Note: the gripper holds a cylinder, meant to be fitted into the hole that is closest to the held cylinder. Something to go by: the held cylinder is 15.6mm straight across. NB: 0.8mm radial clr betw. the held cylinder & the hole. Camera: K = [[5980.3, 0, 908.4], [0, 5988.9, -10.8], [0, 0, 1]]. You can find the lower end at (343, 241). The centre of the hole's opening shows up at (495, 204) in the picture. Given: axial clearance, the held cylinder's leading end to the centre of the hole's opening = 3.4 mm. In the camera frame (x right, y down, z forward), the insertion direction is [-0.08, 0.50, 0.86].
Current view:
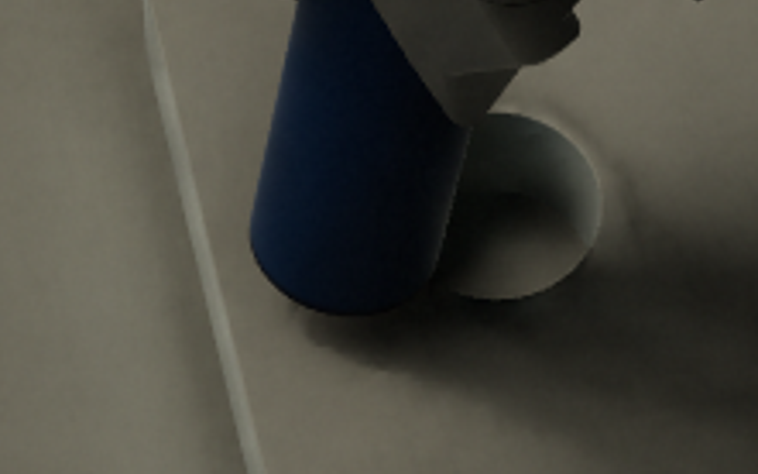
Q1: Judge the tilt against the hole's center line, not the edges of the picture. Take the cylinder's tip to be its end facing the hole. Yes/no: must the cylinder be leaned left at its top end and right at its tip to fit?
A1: yes

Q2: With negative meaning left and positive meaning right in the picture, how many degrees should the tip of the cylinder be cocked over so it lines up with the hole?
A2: 8°

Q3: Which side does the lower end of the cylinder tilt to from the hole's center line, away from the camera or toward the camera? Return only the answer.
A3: Toward

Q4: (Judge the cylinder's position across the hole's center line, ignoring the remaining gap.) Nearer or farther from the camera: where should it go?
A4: farther

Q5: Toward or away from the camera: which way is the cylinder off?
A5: Toward the camera
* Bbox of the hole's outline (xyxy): [391, 112, 600, 297]
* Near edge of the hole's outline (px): (494, 298)
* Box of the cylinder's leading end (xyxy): [247, 164, 438, 320]
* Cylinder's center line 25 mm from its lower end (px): (387, 55)
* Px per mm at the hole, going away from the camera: 10.7
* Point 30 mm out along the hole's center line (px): (503, 24)
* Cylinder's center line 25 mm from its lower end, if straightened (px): (342, 92)
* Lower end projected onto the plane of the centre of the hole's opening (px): (343, 261)
